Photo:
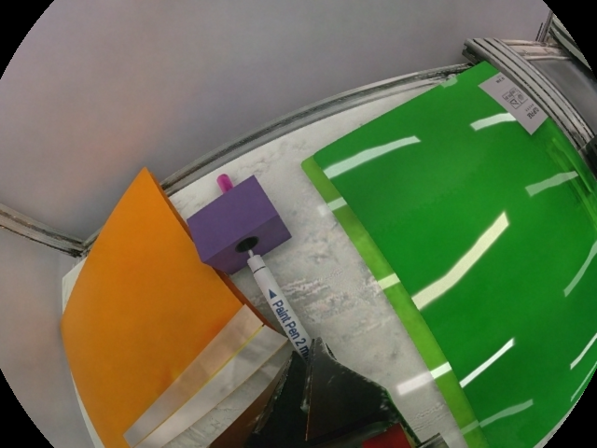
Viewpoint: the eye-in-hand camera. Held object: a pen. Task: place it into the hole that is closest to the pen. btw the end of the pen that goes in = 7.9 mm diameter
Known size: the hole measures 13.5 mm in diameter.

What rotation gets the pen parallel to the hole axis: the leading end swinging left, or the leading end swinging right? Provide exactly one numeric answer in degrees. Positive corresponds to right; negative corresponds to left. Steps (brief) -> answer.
Leading end at [249, 250]
50 mm back along its center line: [293, 328]
If it were straight, that would be at [293, 329]
The difference has a component of 0.3 px right
At about 1.94 px/mm, that's 0.3 / 1.94 = 0.2 mm
Its back end leans asin(0.2 / 50) = 0° that way
Answer: 0

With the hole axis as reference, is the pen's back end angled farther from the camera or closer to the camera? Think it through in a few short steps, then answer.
If it were straight, the pen would be seen about 65° from end-on
It's seen about 70° from end-on
Its back end leans 70 - 65 = 5° farther from the camera, so its leading end points closer to the camera
Answer: Farther

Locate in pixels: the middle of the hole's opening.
[247, 244]

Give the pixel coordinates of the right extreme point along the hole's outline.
[257, 239]

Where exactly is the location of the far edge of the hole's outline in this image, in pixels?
[249, 249]

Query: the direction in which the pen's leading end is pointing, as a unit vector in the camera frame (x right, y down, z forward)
[-0.51, -0.79, 0.34]

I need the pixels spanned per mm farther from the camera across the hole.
0.8

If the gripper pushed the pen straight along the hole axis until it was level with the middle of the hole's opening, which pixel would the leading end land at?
[246, 245]

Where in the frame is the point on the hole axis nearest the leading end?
[250, 249]

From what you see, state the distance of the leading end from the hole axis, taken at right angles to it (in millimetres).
0.5
